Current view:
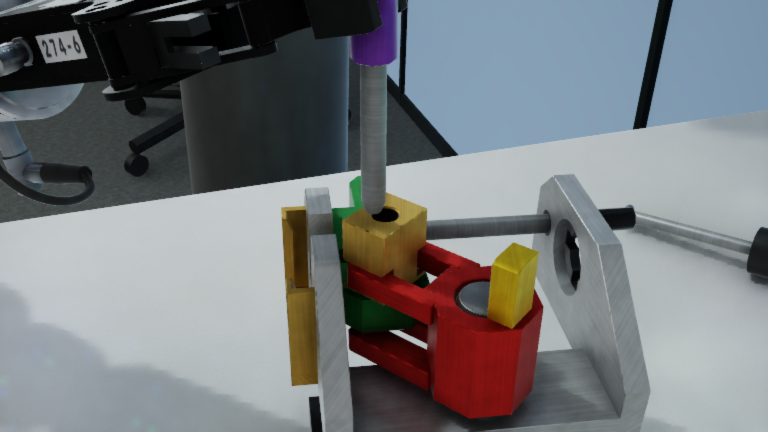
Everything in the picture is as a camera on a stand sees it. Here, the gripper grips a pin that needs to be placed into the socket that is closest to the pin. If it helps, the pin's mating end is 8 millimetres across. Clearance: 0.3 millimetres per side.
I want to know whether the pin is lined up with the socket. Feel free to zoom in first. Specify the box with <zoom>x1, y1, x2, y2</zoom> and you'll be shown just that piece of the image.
<zoom>280, 90, 440, 250</zoom>
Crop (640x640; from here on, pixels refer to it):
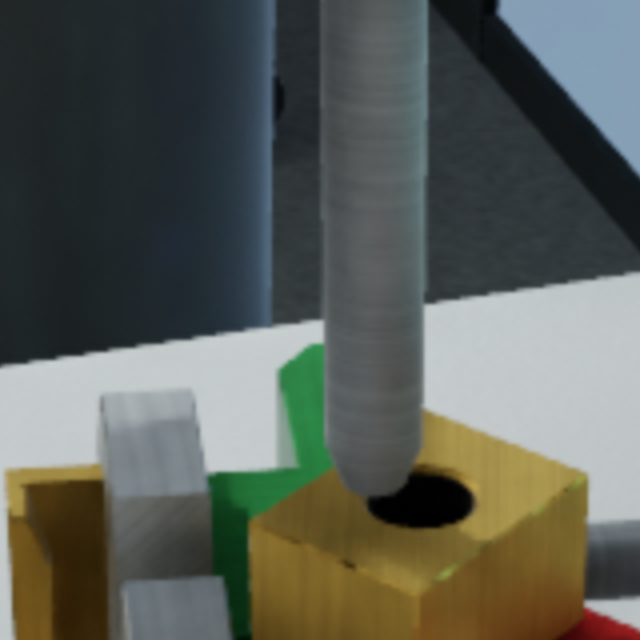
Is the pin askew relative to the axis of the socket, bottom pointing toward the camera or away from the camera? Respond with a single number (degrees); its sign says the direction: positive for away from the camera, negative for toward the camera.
-1
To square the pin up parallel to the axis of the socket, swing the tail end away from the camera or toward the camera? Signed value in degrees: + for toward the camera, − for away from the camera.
1
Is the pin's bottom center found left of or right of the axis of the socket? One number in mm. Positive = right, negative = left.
-3.9
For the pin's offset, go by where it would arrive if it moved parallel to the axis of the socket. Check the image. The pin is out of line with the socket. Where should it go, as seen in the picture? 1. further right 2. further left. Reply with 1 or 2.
1
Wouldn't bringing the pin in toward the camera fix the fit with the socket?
No
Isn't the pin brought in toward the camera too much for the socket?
Yes
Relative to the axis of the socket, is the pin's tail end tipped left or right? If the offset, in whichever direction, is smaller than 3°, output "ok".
ok
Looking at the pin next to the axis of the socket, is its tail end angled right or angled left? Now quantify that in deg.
Left, 1°
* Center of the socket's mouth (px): [420, 497]
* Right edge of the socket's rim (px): [473, 498]
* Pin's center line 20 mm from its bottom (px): [373, 264]
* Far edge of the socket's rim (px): [420, 469]
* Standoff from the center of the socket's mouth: 4.8 mm
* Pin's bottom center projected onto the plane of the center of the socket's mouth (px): [373, 532]
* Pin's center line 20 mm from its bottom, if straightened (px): [377, 267]
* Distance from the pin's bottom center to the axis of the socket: 6.8 mm
